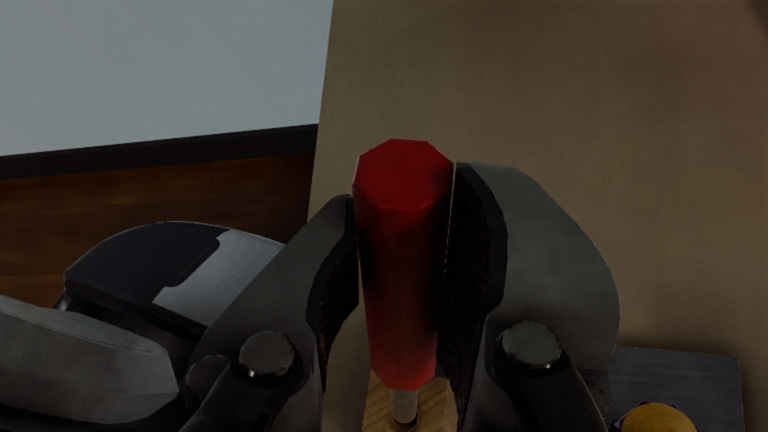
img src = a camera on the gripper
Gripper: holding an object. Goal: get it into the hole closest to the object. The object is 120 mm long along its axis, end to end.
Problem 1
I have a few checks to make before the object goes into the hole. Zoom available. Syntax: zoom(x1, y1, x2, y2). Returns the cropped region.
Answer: zoom(340, 302, 470, 432)
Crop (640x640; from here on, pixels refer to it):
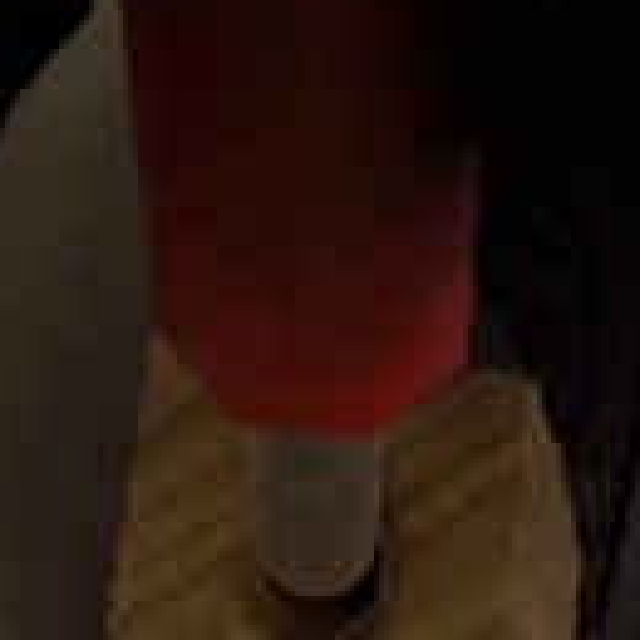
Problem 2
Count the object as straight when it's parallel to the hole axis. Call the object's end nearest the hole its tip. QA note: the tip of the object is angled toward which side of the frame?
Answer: Left
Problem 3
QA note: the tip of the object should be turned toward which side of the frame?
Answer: Right
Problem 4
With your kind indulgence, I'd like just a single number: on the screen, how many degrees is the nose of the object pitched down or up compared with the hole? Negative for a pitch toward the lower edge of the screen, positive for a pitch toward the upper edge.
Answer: -14°
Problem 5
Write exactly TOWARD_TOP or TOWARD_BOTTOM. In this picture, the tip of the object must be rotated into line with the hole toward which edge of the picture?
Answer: TOWARD_TOP
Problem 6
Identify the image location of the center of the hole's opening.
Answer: [310, 558]
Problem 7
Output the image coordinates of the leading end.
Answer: [316, 539]
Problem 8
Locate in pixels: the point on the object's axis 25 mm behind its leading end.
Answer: [315, 395]
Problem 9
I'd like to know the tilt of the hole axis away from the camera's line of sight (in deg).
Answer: 14
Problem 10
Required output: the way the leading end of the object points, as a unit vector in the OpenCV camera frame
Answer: [0.03, 0.63, 0.78]
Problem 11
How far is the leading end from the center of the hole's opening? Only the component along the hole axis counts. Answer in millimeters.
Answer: Can't tell exactly from nearly end-on: about 0 to 21 mm. A look from the side would settle it.
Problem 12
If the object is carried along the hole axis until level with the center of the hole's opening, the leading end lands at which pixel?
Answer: [358, 558]
